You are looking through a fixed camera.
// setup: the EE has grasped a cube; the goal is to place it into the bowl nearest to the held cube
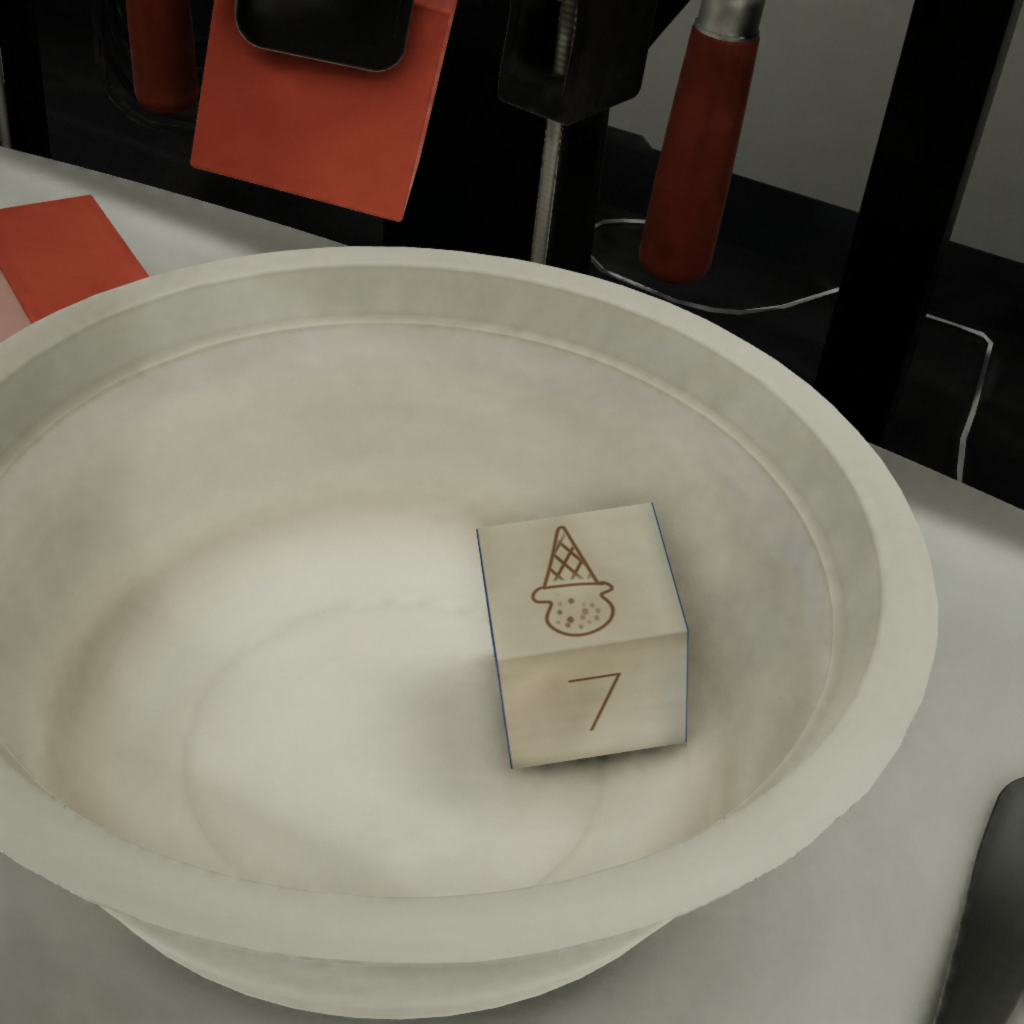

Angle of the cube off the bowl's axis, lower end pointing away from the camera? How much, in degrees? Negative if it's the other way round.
-7

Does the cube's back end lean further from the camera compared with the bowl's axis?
Yes

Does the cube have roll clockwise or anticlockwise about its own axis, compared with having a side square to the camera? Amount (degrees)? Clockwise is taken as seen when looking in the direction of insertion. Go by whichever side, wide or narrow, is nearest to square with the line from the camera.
Clockwise, 5°

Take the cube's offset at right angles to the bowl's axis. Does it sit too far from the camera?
Yes.

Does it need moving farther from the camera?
No.

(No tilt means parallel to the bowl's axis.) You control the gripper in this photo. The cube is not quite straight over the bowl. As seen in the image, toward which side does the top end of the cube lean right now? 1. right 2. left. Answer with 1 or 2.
1

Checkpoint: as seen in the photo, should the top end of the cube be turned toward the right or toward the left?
left
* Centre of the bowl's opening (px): [408, 497]
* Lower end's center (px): [311, 164]
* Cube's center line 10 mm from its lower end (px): [325, 98]
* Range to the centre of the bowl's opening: 20.6 cm
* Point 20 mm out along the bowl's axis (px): [413, 385]
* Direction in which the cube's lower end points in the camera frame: [-0.26, 0.82, 0.50]
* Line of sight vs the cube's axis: 71°
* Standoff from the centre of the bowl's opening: 38.1 mm
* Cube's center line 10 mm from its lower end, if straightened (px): [311, 99]
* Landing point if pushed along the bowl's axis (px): [313, 381]
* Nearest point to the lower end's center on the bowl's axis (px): [418, 270]
